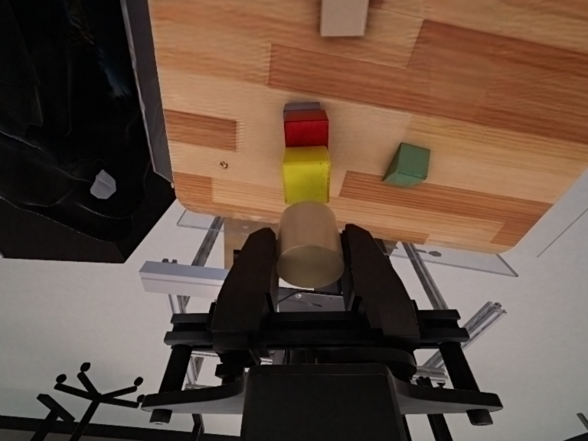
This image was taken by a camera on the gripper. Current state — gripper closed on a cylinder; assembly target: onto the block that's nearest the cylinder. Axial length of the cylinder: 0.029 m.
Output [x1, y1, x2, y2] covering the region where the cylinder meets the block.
[230, 160, 410, 340]
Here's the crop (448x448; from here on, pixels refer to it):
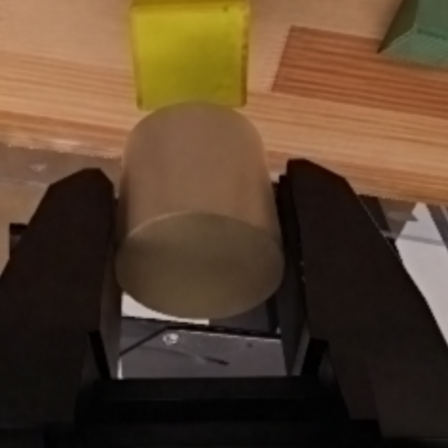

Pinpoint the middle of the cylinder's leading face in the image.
(193, 157)

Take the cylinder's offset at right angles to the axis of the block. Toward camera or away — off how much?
3 mm away from the camera.

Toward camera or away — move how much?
3 mm toward the camera.

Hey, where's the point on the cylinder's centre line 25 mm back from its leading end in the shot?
(198, 253)

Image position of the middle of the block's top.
(189, 62)

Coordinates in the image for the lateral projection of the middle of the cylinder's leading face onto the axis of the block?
(190, 147)

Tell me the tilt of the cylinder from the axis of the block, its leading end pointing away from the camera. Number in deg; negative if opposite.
-4

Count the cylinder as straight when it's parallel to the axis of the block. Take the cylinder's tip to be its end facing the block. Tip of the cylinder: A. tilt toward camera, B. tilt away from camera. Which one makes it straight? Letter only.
B

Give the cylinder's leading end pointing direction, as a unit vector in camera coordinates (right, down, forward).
[0.01, -0.65, 0.76]

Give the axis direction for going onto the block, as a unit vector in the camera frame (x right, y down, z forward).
[0.03, -0.59, 0.81]

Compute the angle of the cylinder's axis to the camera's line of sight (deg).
41 degrees

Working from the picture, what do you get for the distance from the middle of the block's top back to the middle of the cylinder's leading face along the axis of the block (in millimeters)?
36 mm

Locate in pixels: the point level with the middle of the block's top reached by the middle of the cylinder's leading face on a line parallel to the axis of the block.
(191, 71)

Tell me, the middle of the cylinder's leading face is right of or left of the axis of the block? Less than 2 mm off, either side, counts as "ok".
ok

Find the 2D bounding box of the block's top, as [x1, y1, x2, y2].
[126, 4, 248, 113]
